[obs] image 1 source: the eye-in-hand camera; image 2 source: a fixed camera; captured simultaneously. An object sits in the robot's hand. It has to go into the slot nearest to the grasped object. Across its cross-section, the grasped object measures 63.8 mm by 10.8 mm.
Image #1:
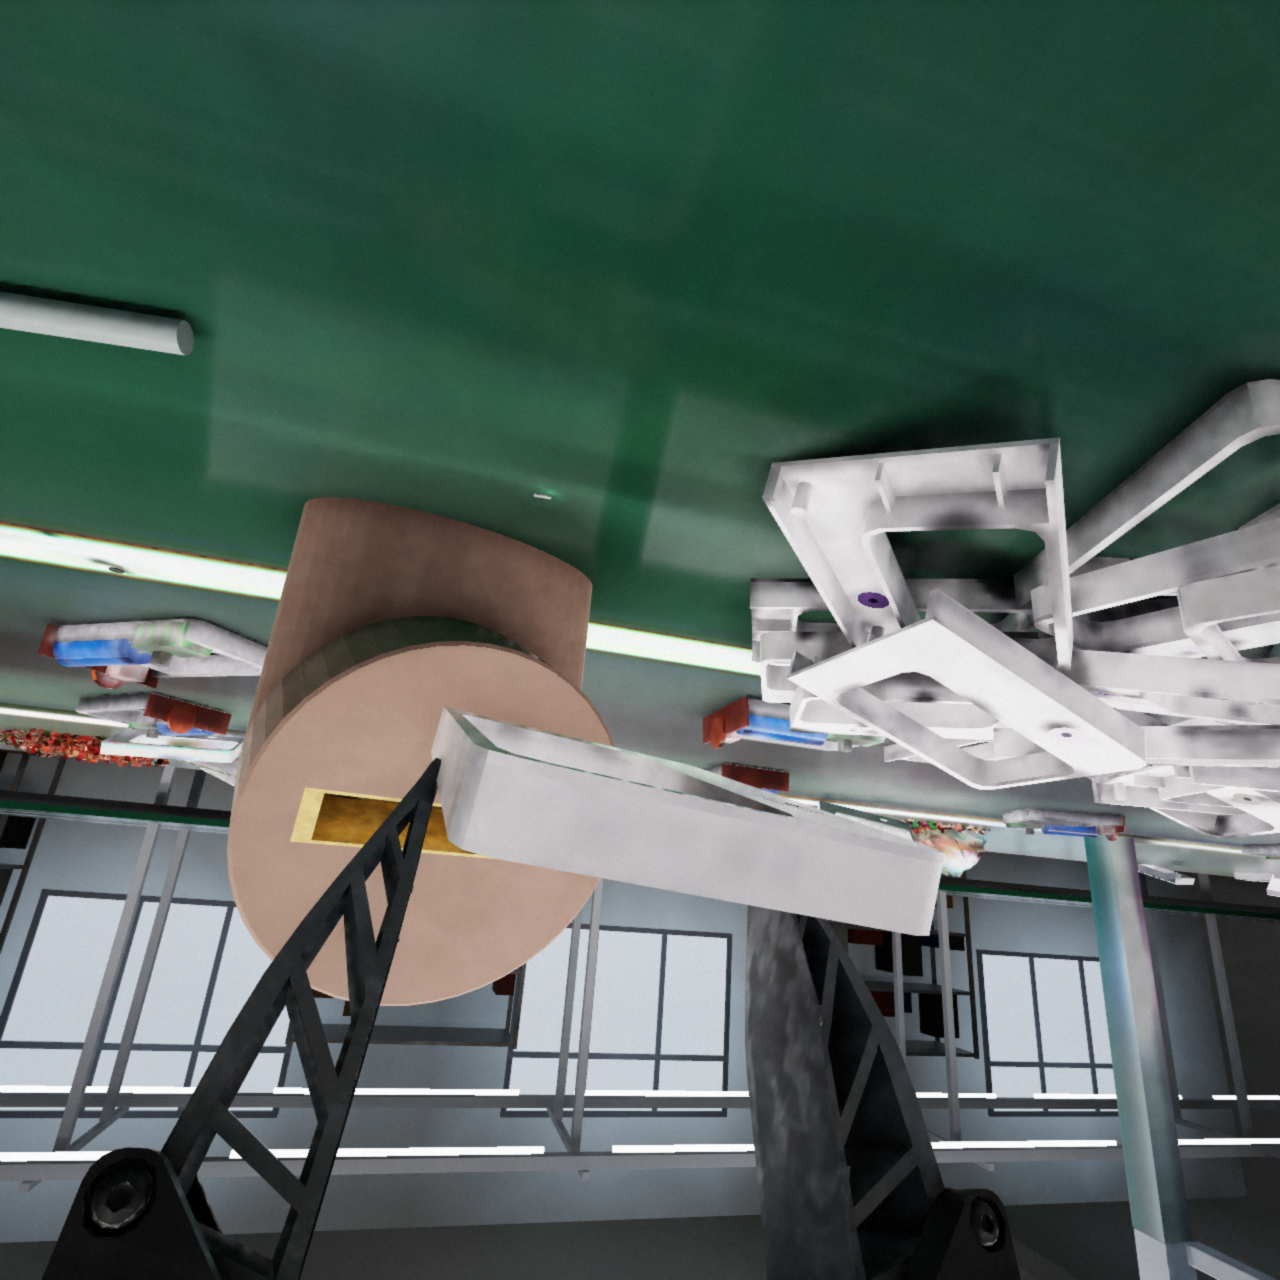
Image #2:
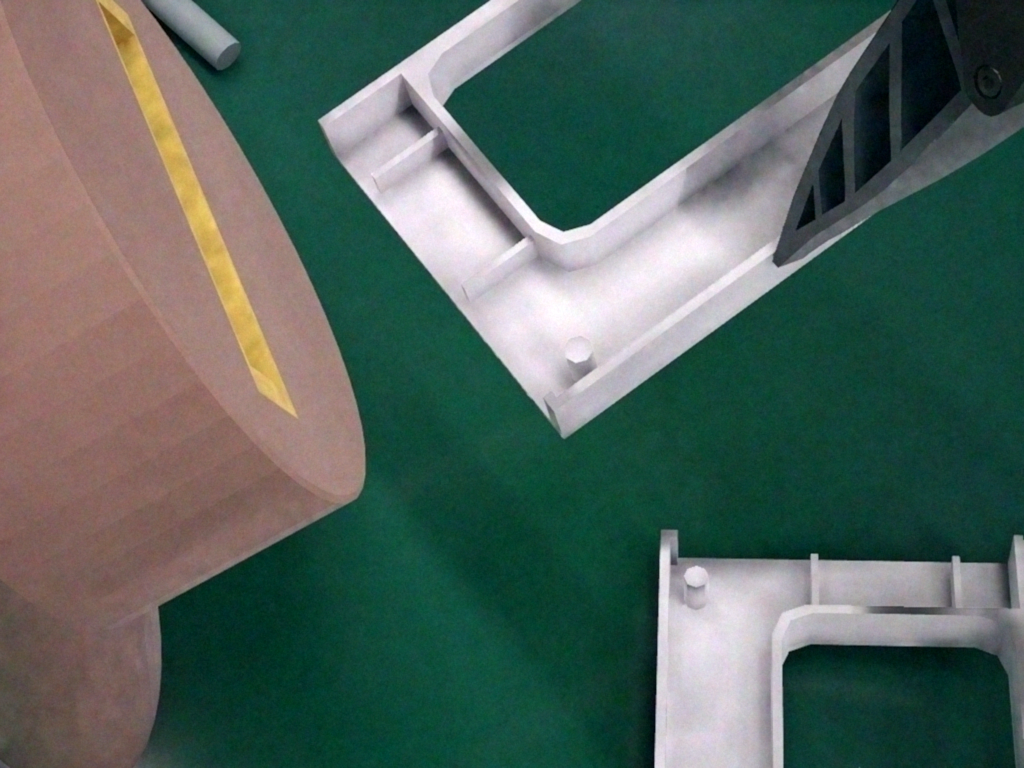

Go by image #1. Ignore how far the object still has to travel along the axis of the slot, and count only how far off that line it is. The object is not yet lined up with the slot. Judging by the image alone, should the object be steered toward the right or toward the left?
Toward the left
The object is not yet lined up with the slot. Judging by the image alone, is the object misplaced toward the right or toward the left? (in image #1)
Toward the right
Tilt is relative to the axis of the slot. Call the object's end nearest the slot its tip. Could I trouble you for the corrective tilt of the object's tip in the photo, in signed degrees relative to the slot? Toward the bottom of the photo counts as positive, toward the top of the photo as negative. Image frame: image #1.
-14°
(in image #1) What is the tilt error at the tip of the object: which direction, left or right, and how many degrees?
Right, 8°
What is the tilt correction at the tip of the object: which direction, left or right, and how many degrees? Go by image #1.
Left, 8°
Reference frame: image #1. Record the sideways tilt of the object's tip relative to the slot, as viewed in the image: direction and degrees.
Right, 8°
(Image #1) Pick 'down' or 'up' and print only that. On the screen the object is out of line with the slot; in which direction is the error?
up
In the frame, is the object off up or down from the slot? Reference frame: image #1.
up
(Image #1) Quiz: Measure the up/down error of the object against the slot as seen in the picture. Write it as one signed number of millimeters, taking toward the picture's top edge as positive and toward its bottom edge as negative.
+23.6 mm
